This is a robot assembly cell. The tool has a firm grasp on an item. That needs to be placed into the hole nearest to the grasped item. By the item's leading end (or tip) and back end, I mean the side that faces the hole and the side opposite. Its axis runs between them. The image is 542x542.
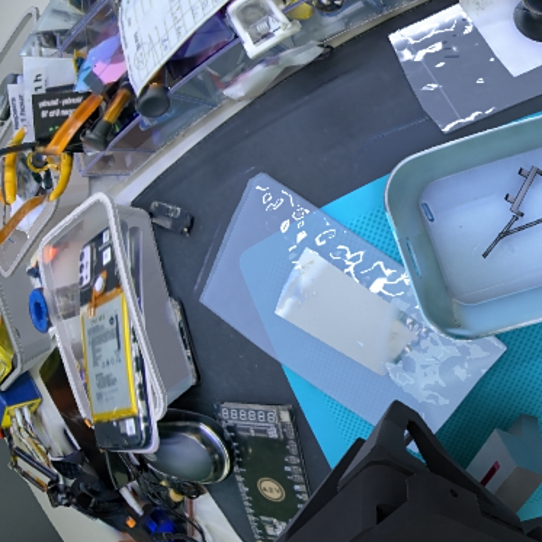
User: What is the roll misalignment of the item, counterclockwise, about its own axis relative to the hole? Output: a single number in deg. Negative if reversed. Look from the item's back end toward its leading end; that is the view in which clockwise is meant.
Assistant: -1
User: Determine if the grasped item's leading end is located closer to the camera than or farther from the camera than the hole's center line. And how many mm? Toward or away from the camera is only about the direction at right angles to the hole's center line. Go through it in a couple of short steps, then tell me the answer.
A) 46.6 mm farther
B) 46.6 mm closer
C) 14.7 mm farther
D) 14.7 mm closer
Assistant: Leading end at [414, 450], hole at [479, 488]
Gap along the axis ≈ 33.3 mm
Pushed straight in, it lands at [469, 471]
Its miss has a component of 15.0 px farther from the camera
Scale that way ≈ 1.02 px/mm
Offset = 15.0 / 1.02 = 14.7 mm
Final answer: C
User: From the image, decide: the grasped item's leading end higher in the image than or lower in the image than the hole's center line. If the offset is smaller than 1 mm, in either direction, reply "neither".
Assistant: Higher
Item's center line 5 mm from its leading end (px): [406, 445]
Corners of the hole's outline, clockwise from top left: [493, 465], [496, 471], [465, 511], [462, 504]
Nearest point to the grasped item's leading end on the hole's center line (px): [420, 467]
